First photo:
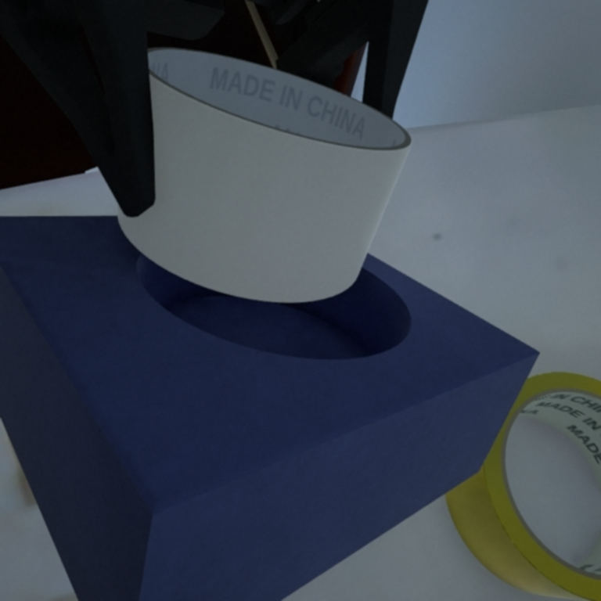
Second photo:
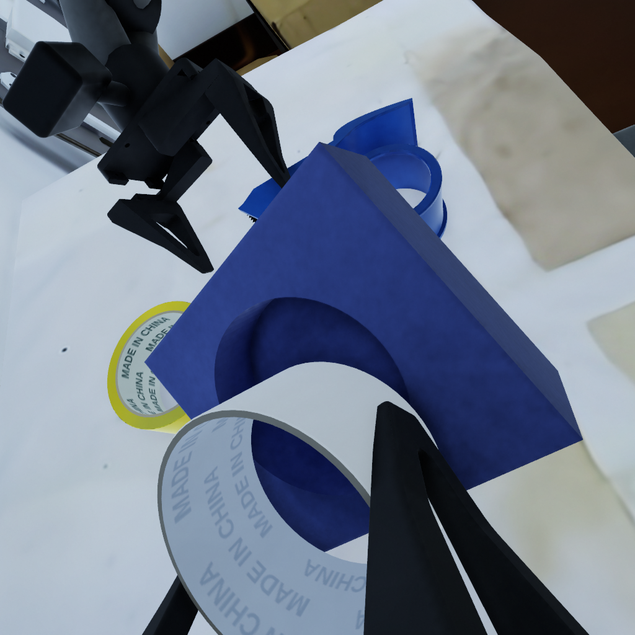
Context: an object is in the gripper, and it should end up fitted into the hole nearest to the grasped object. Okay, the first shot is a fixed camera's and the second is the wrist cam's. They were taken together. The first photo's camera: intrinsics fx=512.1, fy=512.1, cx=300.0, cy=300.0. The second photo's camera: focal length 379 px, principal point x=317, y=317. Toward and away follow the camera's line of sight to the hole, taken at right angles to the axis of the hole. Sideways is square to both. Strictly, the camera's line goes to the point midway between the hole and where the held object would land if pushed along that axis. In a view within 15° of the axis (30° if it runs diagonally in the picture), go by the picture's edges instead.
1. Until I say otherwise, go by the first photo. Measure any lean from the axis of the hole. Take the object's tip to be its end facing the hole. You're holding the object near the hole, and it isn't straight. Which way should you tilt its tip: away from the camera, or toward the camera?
toward

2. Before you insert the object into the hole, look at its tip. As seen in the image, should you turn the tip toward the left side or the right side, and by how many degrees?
The right side, 3 degrees

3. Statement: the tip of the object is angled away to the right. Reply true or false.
false

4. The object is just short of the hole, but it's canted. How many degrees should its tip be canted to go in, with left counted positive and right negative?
-3°

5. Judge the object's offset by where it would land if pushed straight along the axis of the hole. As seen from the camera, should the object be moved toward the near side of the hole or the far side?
near

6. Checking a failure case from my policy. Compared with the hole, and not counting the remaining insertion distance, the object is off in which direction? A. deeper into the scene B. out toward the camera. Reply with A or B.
A

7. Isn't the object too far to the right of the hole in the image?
No
